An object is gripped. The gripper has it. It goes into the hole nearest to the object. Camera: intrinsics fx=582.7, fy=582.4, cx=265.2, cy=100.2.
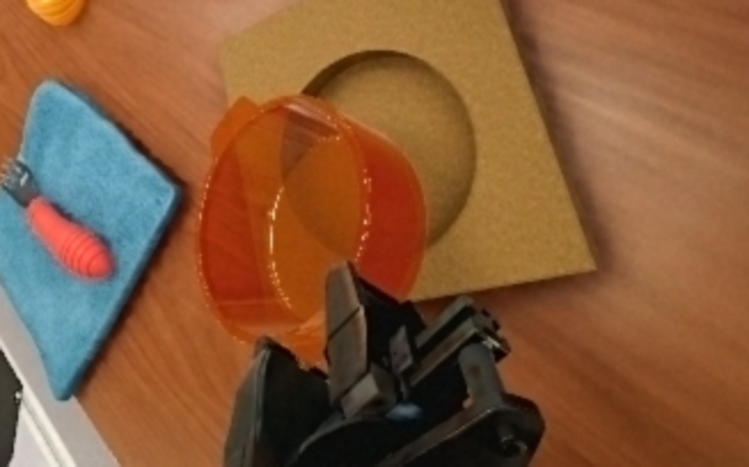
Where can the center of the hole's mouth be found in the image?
[368, 153]
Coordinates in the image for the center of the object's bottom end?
[339, 229]
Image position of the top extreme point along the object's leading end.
[353, 129]
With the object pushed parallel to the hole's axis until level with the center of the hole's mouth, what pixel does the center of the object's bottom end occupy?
[354, 228]
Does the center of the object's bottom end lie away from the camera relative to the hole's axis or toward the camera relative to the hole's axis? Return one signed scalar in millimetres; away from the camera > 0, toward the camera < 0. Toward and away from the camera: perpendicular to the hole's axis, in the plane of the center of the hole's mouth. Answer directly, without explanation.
4.7
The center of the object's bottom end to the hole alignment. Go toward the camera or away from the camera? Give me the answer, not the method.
Toward
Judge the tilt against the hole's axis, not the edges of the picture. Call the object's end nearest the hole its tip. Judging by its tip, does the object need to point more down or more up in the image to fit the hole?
up
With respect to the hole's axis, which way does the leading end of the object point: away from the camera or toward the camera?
Toward
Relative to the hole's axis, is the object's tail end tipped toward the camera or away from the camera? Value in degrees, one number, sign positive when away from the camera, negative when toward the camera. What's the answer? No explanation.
13
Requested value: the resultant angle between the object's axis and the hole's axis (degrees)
16 degrees
